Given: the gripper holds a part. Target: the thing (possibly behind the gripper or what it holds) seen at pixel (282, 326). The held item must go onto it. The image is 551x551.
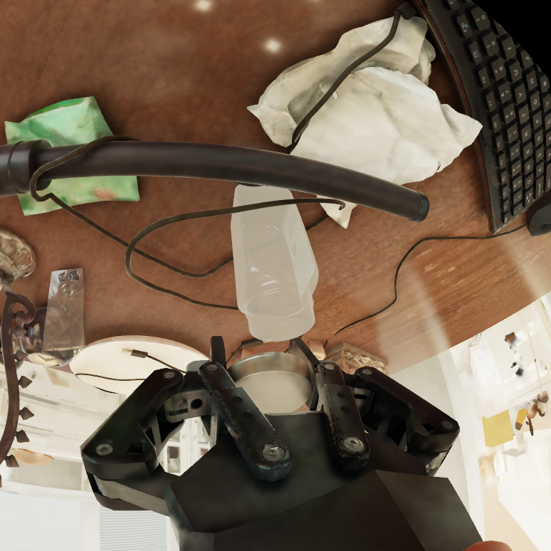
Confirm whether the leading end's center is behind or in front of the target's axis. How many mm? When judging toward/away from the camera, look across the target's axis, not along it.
behind, 2 mm
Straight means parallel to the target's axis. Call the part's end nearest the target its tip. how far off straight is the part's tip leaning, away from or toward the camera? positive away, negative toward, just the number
+15°
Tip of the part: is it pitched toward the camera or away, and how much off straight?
Away, 15°
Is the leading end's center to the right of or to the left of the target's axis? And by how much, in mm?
left, 13 mm
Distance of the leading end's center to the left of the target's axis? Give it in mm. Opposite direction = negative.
13
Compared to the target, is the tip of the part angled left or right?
Left.
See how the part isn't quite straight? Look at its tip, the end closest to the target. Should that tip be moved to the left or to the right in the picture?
Right
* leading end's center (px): (265, 380)
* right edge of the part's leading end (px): (310, 372)
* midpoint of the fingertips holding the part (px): (255, 350)
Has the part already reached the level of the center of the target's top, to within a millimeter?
no
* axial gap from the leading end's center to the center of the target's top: 28 mm
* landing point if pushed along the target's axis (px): (259, 331)
